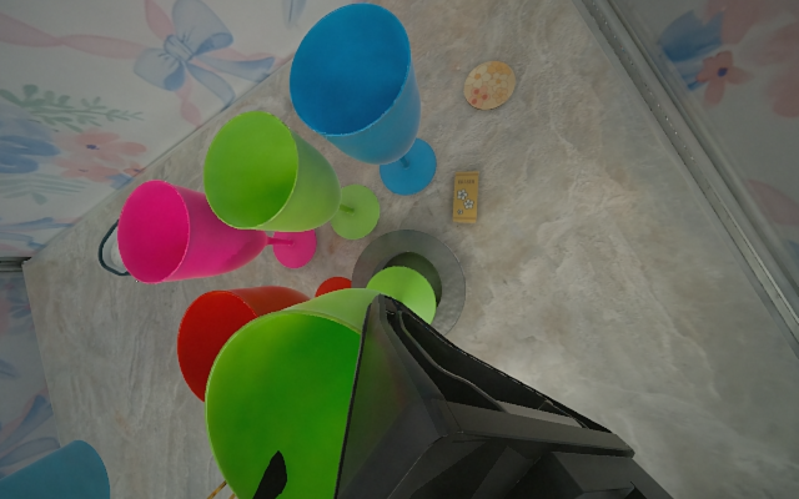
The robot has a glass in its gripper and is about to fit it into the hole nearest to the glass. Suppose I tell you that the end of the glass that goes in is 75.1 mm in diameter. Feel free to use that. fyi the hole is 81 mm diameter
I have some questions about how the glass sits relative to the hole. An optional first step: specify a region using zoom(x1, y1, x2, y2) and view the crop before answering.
zoom(200, 170, 520, 490)
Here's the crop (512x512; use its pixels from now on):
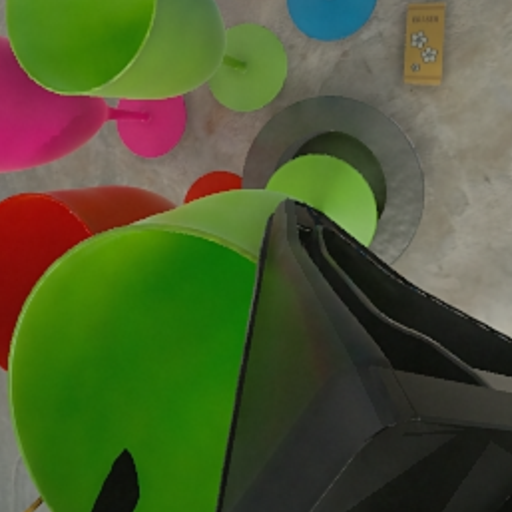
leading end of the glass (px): (317, 212)
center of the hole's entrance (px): (327, 189)
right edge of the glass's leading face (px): (377, 214)
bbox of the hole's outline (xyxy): [272, 130, 386, 248]
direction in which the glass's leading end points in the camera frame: [0.19, -0.05, 0.98]
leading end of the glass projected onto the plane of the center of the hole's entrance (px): (325, 207)

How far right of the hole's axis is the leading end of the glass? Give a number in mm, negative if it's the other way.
-1.4

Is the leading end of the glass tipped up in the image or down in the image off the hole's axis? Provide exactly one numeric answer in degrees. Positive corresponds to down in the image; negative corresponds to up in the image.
-4

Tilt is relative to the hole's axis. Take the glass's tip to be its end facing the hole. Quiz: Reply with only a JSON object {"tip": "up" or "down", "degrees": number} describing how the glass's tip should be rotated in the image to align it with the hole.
{"tip": "down", "degrees": 4}

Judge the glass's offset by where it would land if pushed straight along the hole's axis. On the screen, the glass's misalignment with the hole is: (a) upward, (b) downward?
(b) downward

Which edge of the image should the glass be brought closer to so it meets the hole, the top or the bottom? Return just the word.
top

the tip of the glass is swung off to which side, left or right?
left

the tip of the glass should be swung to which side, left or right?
right
